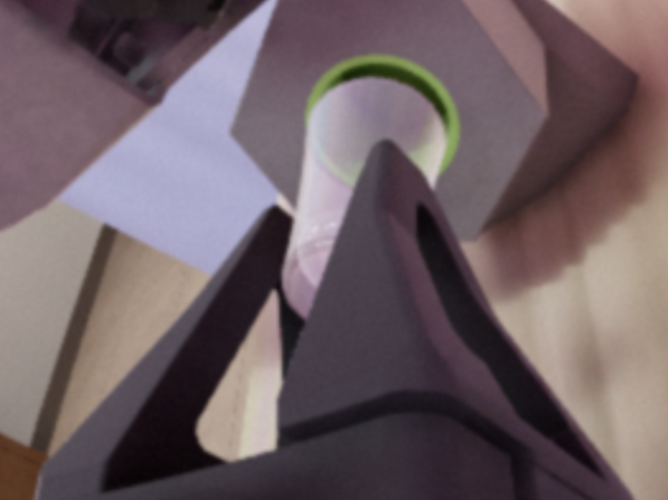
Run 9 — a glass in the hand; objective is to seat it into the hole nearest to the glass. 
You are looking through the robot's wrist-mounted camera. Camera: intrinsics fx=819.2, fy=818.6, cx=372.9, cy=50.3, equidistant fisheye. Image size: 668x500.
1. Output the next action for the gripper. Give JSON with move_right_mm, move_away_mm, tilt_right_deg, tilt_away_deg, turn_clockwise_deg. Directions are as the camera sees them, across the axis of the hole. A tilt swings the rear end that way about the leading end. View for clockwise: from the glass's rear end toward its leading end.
{"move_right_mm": 0.3, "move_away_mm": 0.5, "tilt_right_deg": -4, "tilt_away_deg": -3, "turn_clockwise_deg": 0}

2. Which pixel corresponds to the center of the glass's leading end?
(375, 139)

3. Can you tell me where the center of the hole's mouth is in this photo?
(381, 127)

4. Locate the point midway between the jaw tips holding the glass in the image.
(343, 192)

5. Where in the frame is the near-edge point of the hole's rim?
(402, 67)

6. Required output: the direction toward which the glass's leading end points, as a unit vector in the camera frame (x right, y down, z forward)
[0.11, -0.43, 0.90]

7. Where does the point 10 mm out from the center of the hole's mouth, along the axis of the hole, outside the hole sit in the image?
(374, 146)

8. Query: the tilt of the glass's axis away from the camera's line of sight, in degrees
32

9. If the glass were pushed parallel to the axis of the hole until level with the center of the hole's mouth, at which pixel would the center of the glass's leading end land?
(380, 125)
